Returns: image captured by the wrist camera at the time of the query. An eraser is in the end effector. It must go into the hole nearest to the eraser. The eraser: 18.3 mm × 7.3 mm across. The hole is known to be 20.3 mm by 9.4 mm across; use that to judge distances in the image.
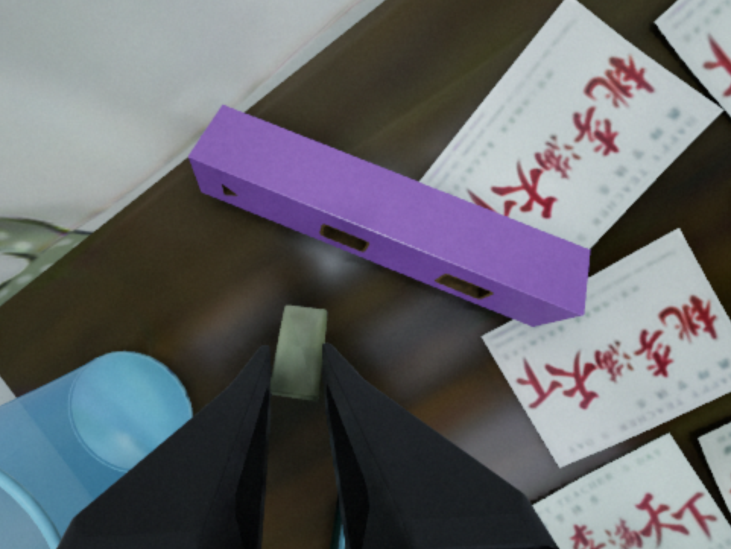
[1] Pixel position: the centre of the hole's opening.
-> (343, 238)

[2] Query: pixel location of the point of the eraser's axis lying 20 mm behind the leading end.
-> (299, 354)

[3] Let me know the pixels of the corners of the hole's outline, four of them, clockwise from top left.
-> (324, 224), (367, 242), (361, 251), (321, 234)

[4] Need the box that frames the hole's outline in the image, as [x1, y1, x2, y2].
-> [321, 224, 367, 251]

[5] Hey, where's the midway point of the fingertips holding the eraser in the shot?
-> (296, 356)

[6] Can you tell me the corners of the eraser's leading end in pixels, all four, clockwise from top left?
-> (284, 303), (328, 308), (326, 316), (285, 311)

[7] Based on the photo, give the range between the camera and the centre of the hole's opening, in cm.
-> 14.0 cm

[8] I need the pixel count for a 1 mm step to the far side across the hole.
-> 1.1

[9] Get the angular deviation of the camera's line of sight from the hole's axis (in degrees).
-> 60

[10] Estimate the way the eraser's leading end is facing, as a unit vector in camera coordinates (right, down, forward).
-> [0.14, -0.85, 0.51]

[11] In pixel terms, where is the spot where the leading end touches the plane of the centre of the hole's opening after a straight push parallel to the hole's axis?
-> (335, 239)

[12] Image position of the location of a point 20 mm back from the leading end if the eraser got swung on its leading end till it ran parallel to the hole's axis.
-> (288, 353)

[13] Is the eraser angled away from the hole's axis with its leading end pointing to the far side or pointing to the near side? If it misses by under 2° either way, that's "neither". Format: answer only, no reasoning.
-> far side

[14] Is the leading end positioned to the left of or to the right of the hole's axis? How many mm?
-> 3 mm left

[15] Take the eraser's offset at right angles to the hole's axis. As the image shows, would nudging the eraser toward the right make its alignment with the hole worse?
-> No

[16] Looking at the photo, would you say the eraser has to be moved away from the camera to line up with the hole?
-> No

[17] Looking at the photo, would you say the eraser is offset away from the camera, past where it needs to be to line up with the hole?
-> Yes

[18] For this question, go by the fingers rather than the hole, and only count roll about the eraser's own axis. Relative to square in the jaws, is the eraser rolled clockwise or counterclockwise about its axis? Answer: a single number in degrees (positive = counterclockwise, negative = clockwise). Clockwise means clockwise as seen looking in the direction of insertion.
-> 0

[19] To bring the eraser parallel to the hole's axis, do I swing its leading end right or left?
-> right

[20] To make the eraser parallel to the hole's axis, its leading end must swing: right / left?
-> right
